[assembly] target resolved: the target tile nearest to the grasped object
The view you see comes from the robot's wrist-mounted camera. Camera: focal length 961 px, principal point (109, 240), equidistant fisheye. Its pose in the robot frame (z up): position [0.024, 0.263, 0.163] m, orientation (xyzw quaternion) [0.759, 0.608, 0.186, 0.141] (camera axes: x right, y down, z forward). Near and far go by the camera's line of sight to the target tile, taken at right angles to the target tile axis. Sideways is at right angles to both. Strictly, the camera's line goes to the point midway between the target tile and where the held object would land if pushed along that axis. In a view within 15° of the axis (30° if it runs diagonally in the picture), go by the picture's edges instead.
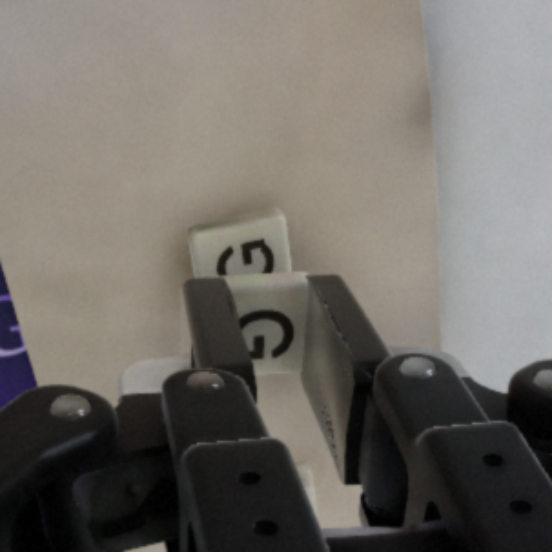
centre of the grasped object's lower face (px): (256, 318)
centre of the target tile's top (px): (244, 267)
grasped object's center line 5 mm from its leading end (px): (261, 333)
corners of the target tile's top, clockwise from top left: (189, 235), (286, 213), (296, 298), (203, 320)
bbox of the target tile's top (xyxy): [189, 213, 296, 320]
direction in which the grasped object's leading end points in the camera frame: [-0.02, -0.45, 0.89]
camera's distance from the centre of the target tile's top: 18.9 cm
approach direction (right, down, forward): [-0.11, -0.44, 0.89]
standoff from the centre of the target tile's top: 14.7 mm
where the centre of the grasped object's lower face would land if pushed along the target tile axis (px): (238, 280)
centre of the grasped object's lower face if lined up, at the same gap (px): (263, 305)
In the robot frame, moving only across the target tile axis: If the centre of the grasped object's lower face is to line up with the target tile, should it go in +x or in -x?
-x
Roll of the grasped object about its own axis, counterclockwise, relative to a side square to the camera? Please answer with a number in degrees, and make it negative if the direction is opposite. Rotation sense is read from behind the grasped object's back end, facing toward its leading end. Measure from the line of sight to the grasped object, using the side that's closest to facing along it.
-16
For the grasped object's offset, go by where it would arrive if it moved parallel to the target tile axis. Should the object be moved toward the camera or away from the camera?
toward the camera
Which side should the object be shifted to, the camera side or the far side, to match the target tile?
The camera side, 2.1 mm.
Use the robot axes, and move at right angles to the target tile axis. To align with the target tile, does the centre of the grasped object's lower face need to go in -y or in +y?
+y
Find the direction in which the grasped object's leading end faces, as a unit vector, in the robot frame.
[0.01, 0.09, -1.00]
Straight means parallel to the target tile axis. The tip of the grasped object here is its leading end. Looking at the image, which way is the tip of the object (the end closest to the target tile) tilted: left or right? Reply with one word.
right
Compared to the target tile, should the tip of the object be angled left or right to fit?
Left.
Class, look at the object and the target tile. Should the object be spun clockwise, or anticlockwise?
anticlockwise
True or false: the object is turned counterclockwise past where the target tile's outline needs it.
False
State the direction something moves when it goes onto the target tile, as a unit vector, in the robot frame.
[0.00, 0.00, -1.00]
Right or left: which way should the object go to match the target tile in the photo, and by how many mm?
Right, 2.1 mm
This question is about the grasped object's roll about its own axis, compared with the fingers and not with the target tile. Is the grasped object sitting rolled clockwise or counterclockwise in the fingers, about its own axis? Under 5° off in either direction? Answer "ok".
ok
